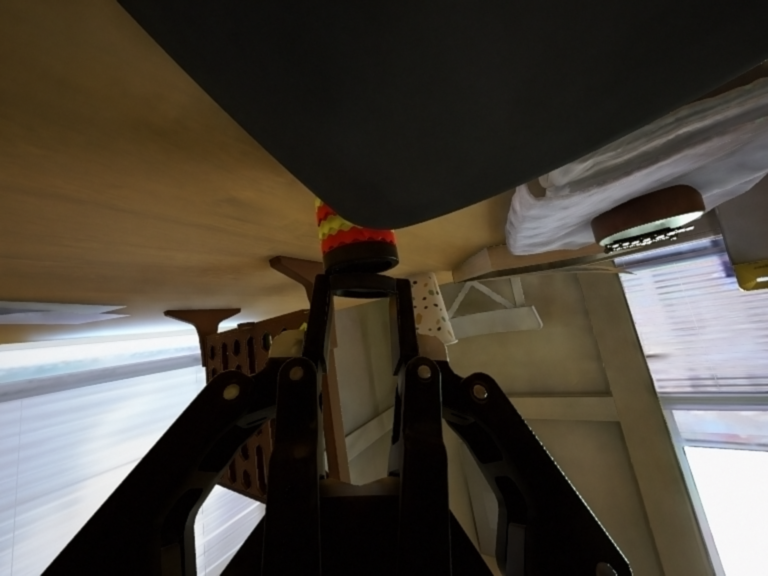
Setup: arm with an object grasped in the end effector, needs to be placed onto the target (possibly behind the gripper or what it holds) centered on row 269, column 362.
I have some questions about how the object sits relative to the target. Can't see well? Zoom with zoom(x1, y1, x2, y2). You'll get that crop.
zoom(290, 190, 440, 340)
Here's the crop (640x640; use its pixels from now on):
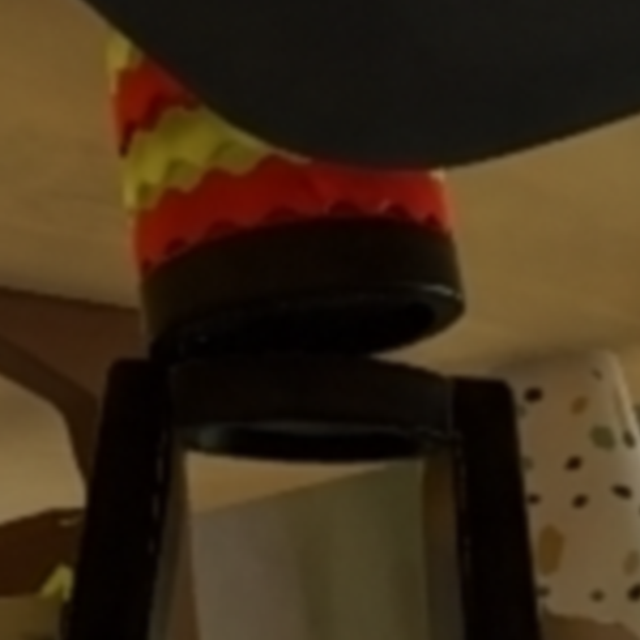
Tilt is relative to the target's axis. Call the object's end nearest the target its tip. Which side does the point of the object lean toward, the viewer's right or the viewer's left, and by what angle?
The viewer's right, 10.6°
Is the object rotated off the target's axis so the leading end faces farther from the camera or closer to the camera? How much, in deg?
farther, 0.5°
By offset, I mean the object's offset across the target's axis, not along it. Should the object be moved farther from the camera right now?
No
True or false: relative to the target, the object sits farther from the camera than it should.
True
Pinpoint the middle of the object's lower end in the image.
(311, 385)
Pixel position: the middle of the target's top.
(309, 337)
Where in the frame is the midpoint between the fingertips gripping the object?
(308, 418)
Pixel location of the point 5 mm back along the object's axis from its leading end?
(309, 431)
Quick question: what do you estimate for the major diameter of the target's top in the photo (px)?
323 px
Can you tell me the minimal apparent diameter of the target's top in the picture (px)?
78 px
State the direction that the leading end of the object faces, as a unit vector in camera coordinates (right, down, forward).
[0.02, -0.98, 0.17]
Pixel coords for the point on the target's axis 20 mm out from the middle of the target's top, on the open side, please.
(340, 535)
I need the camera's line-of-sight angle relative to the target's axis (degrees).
76.2°
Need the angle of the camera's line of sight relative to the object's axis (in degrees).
78.4°
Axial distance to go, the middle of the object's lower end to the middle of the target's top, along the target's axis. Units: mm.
3.4 mm
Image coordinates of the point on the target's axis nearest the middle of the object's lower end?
(314, 369)
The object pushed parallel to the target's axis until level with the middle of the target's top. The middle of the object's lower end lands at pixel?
(306, 354)
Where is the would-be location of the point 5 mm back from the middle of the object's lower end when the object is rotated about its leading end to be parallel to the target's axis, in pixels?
(318, 431)
